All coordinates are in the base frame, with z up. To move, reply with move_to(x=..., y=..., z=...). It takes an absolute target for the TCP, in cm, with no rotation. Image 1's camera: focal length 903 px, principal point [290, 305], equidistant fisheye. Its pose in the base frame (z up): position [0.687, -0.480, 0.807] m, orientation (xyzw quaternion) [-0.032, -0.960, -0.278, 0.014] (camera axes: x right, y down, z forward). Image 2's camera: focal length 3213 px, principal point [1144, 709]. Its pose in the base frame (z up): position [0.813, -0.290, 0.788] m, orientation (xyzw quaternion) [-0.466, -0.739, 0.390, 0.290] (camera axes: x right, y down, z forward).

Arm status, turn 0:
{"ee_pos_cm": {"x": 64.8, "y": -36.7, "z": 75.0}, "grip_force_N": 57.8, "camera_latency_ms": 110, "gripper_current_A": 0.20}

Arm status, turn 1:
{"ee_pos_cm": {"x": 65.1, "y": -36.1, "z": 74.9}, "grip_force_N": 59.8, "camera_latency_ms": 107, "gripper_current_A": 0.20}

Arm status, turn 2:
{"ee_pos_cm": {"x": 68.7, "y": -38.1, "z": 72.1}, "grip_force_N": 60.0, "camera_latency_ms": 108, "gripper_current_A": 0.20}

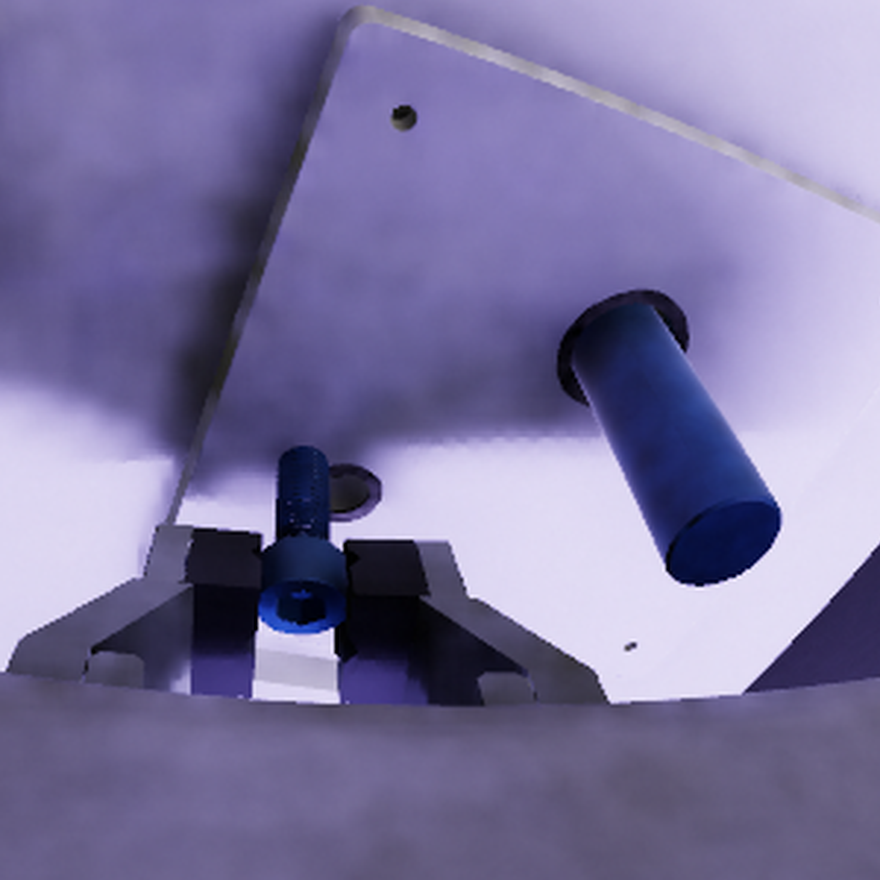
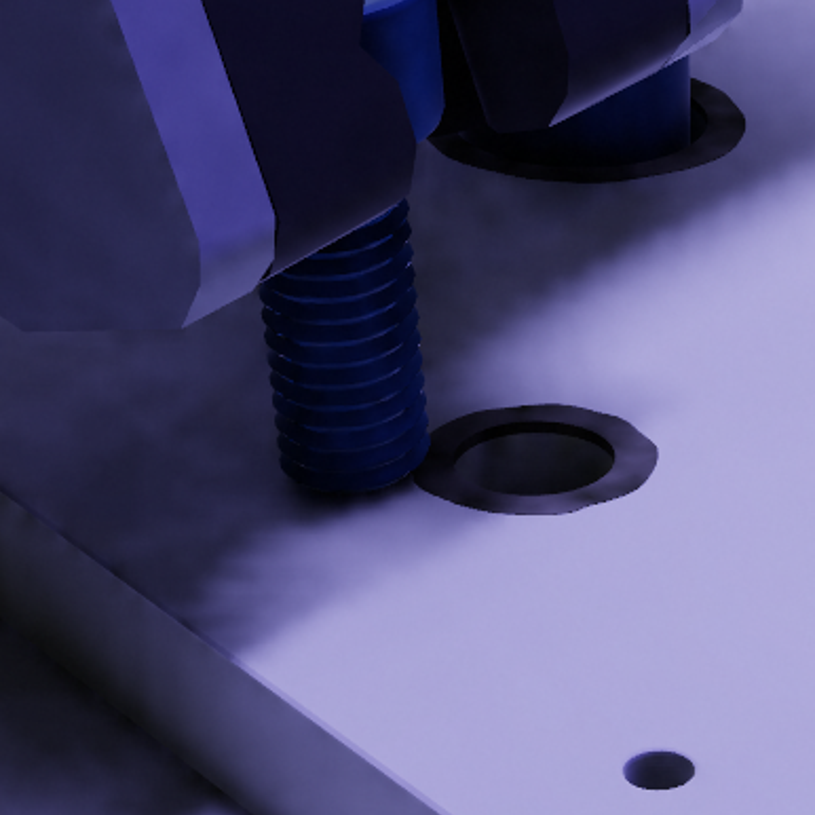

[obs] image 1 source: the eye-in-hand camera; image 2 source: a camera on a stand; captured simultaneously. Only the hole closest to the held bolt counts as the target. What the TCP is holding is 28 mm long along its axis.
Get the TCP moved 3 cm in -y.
move_to(x=68.7, y=-41.1, z=72.1)
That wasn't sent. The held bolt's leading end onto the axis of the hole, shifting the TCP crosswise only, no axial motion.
move_to(x=68.1, y=-37.3, z=72.1)
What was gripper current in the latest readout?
0.20 A
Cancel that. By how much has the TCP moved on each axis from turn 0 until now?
{"x": 3.9, "y": -1.4, "z": -2.9}
